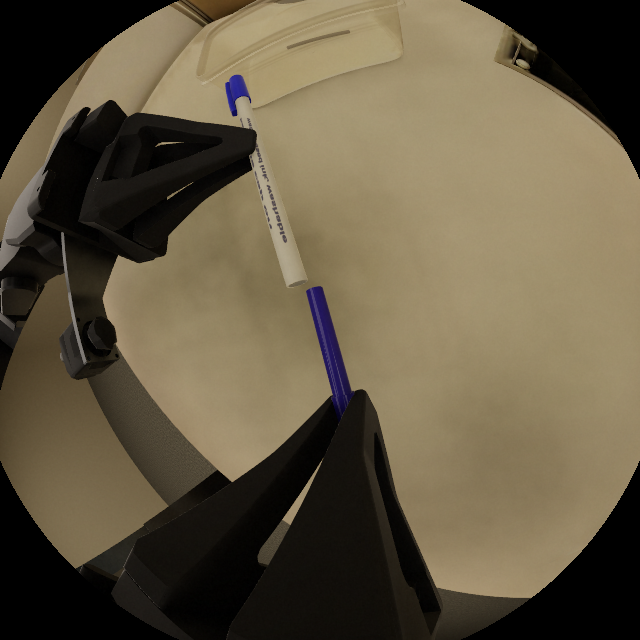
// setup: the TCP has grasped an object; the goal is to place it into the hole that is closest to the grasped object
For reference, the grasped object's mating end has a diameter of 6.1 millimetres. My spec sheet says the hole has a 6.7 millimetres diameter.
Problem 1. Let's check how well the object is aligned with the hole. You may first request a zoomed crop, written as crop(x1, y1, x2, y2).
crop(220, 260, 380, 420)
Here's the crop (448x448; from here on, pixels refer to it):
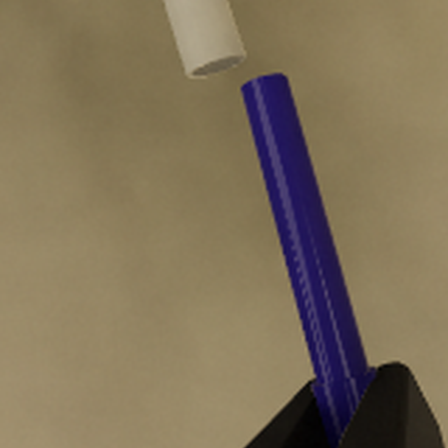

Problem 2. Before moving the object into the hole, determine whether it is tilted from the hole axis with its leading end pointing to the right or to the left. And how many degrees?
3° right

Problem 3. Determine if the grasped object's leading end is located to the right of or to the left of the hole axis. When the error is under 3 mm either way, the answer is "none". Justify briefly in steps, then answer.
Leading end at (264, 83), hole at (216, 66)
Gap along the axis ≈ 4.9 mm
Pushed straight in, it lands at (252, 46)
Its miss has a component of 40.2 px to the right
Scale that way ≈ 7.83 px/mm
Offset = 40.2 / 7.83 = 5.1 mm
=> right

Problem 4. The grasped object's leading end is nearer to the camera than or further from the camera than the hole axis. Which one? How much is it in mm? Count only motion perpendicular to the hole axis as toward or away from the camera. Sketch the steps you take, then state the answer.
Leading end at (264, 83), hole at (216, 66)
Gap along the axis ≈ 4.9 mm
Pushed straight in, it lands at (252, 46)
Its miss has a component of 8.4 px nearer to the camera
Scale that way ≈ 1.72 px/mm
Offset = 8.4 / 1.72 = 4.9 mm
=> 4.9 mm nearer

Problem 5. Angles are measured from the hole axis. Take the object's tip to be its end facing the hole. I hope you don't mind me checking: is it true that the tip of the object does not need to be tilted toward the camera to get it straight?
No

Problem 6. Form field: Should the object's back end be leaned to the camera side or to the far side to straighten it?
The back end should be leaned 8° to the far side.
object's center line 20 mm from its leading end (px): (306, 240)
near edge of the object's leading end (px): (262, 75)
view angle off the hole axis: 78°
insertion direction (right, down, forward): [-0.31, -0.95, 0.04]
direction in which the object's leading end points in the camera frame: [-0.25, -0.95, 0.19]
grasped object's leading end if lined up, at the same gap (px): (227, 101)
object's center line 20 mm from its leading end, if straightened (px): (314, 238)
